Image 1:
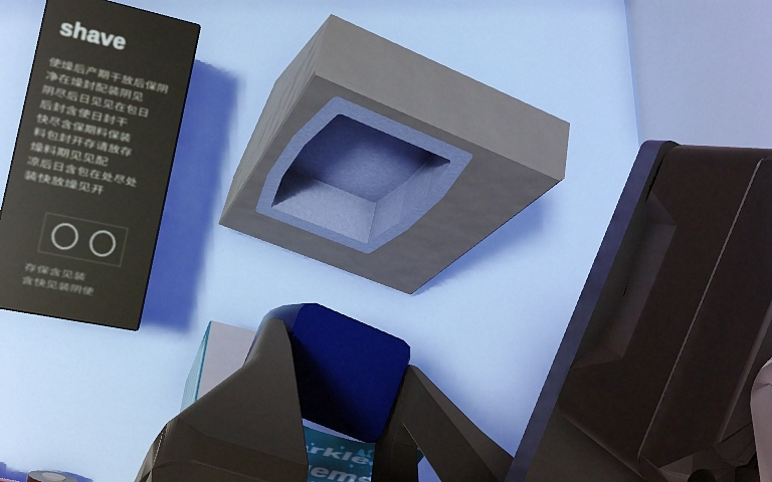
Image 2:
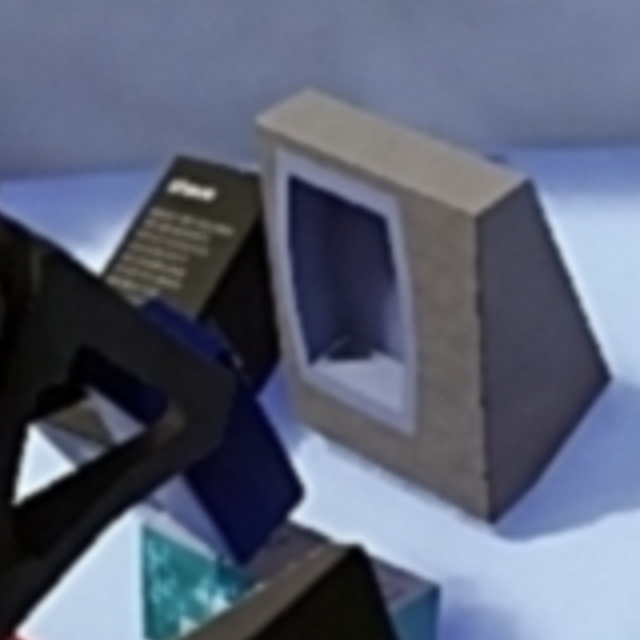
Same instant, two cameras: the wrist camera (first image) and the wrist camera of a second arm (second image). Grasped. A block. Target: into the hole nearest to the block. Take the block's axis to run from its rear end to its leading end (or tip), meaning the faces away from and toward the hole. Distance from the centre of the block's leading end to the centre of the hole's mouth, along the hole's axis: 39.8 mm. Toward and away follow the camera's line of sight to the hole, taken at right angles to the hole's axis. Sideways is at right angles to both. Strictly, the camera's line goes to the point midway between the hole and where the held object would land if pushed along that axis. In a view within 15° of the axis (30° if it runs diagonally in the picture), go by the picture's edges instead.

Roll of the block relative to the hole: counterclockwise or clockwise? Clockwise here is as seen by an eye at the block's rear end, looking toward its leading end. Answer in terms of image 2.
counterclockwise
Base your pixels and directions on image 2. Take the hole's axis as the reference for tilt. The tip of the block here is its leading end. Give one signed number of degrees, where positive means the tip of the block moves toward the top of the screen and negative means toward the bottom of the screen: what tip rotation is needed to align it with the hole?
-8.4
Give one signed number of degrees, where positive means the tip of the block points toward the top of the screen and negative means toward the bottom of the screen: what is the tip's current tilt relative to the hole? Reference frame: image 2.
8.4
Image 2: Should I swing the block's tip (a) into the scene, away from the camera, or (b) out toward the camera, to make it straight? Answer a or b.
a
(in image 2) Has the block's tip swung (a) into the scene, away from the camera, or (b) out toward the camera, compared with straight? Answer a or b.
b
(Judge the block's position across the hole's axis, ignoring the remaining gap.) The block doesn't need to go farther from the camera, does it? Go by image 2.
Yes, it does.
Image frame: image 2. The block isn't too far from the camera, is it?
No, it isn't.
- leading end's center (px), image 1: (332, 327)
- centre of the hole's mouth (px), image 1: (354, 185)
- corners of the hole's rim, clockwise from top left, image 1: (329, 109), (460, 164), (373, 246), (262, 204)
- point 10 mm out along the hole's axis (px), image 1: (346, 217)
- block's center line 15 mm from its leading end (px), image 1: (310, 385)
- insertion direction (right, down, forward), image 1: [0.18, -0.86, 0.48]
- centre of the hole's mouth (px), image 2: (344, 296)
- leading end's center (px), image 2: (232, 396)
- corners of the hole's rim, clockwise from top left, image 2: (280, 169), (394, 220), (409, 417), (302, 362)
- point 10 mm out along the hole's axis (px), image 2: (315, 317)
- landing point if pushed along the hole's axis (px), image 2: (355, 304)
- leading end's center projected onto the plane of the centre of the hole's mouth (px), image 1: (364, 191)
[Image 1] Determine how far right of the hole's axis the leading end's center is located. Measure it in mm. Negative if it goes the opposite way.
3.0
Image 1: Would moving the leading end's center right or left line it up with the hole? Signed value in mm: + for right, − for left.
-3.0
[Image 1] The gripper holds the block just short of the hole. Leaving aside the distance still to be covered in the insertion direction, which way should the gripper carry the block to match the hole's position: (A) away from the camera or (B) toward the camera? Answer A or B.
B
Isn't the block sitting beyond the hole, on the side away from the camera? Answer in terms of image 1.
Yes
